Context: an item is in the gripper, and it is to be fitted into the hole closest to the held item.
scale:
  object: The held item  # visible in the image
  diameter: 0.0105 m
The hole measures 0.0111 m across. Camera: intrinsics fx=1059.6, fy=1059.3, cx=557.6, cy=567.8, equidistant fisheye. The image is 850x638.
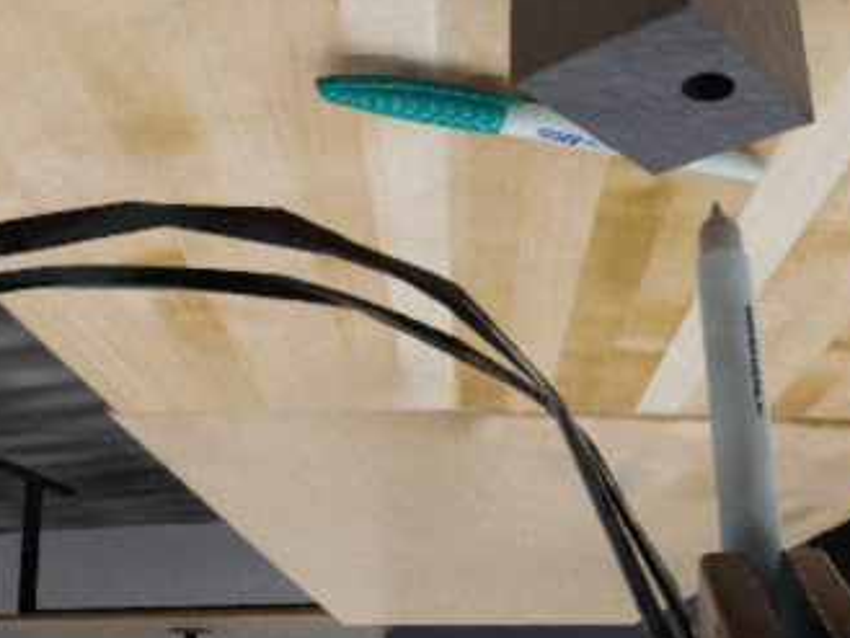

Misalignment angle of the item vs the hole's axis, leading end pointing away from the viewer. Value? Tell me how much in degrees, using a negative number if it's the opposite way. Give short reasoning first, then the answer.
If it were straight, the item would be seen about 63° from end-on
It's seen about 53° from end-on
Its rear end leans 63 - 53 = 10° toward the viewer, so its leading end points away from the viewer
So: 10
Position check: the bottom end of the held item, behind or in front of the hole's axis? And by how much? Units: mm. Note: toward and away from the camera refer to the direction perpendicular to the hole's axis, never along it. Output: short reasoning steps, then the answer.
Leading end at [715, 202], hole at [708, 87]
Gap along the axis ≈ 27.1 mm
Pushed straight in, it lands at [706, 88]
Its miss has a component of 0.5 px away from the viewer
Scale that way ≈ 2.62 px/mm
Offset = 0.5 / 2.62 = 0.2 mm
So: 0.2 mm behind
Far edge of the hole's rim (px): [709, 101]
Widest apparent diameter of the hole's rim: 54 px
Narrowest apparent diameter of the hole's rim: 29 px
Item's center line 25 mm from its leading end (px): [728, 310]
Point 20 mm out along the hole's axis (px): [715, 170]
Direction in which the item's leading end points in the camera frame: [-0.02, -0.95, 0.31]
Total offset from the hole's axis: 0.4 mm
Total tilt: 10°
